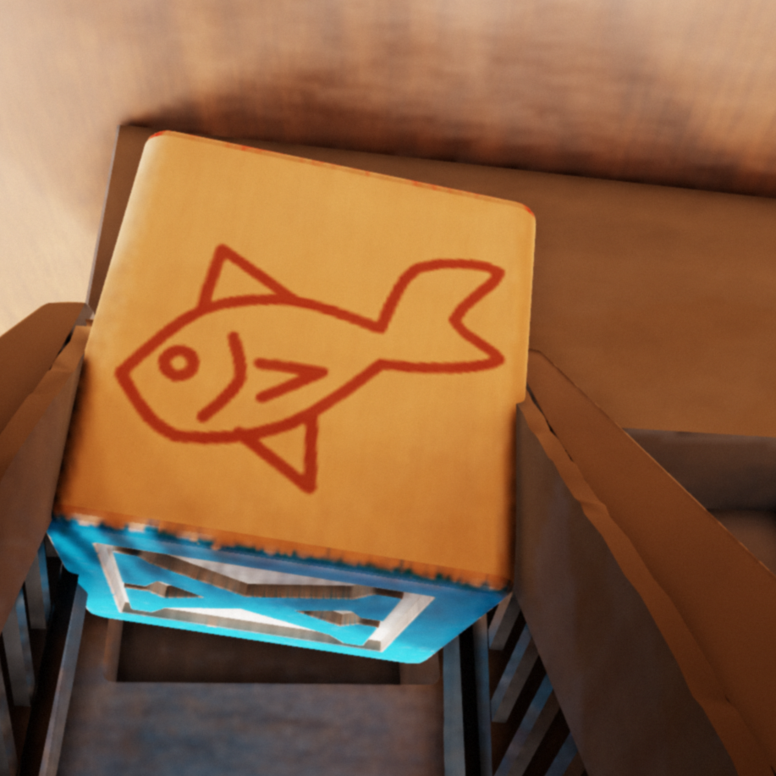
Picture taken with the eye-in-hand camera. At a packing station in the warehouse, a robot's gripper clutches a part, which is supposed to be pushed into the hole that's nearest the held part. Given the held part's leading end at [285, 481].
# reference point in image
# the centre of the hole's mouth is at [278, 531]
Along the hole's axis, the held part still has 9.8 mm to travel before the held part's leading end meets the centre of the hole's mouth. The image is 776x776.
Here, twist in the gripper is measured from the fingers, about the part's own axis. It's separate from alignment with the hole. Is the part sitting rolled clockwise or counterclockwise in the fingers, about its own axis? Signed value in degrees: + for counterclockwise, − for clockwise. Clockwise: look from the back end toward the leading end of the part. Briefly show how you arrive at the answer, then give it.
Across its leading end, its midline runs from [127, 455] to [438, 507]
Square in the fingers, that would run from [124, 471] to [439, 492]
So it's rolled about 6° clockwise
=> -6
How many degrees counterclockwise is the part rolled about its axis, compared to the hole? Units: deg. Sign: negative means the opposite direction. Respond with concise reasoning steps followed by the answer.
Across its leading end, its midline runs from [127, 455] to [438, 507]
Matched to the hole, that would run from [123, 475] to [439, 487]
So it's rolled about 8° clockwise
=> -8
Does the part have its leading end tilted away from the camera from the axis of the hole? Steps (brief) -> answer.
If it were straight, the part would be seen about 31° from end-on
It's seen about 19° from end-on
Its back end leans 31 - 19 = 12° toward the camera, so its leading end points away from the camera
=> yes
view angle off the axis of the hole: 29 degrees
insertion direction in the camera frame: [-0.19, 0.60, 0.78]
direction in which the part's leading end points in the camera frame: [-0.18, 0.42, 0.89]
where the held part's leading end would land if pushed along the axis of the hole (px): [276, 531]
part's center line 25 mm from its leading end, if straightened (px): [319, 308]
